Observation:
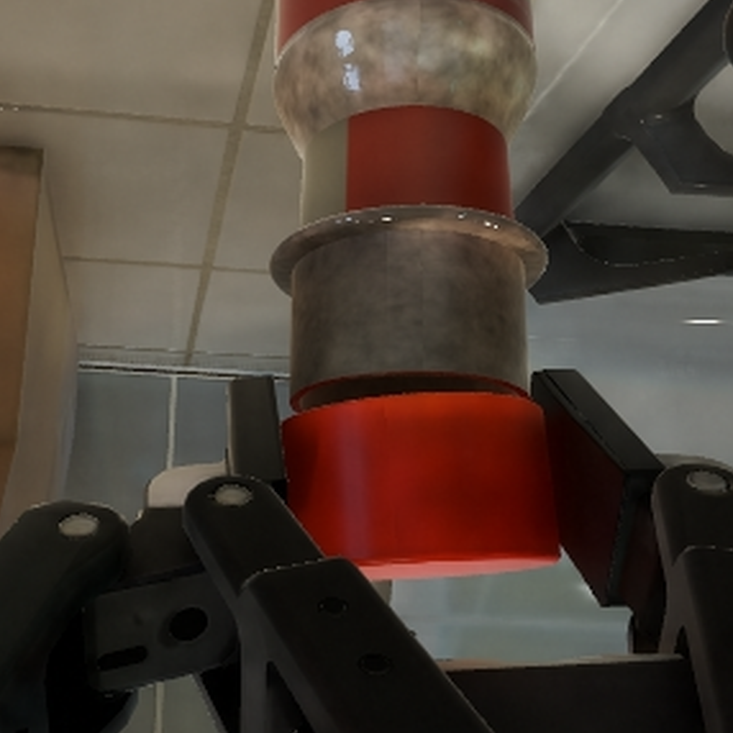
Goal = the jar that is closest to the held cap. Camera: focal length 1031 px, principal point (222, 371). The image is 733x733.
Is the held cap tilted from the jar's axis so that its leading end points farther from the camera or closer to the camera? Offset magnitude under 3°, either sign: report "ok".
ok

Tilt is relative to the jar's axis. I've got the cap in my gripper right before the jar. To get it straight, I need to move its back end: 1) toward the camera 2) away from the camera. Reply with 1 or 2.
1

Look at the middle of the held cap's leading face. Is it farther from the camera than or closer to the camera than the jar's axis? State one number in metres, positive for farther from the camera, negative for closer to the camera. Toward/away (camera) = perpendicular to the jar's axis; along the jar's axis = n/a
0.0023

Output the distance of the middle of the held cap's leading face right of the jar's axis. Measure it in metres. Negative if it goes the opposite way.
-0.0005

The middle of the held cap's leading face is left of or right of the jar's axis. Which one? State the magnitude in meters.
0.0005 m left

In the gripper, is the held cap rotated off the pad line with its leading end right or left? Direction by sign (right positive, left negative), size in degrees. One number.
-1

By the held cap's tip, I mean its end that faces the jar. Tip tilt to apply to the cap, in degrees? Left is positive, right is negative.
-4°

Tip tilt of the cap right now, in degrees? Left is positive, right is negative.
+4°

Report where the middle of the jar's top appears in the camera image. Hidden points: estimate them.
(407, 404)

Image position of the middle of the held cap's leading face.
(405, 422)

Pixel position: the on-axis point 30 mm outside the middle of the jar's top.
(411, 597)

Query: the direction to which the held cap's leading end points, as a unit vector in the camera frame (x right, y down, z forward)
[-0.04, -0.97, 0.26]

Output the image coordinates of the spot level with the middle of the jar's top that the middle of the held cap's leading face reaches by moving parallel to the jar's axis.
(404, 408)

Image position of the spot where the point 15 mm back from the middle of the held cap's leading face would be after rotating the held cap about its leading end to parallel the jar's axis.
(406, 516)
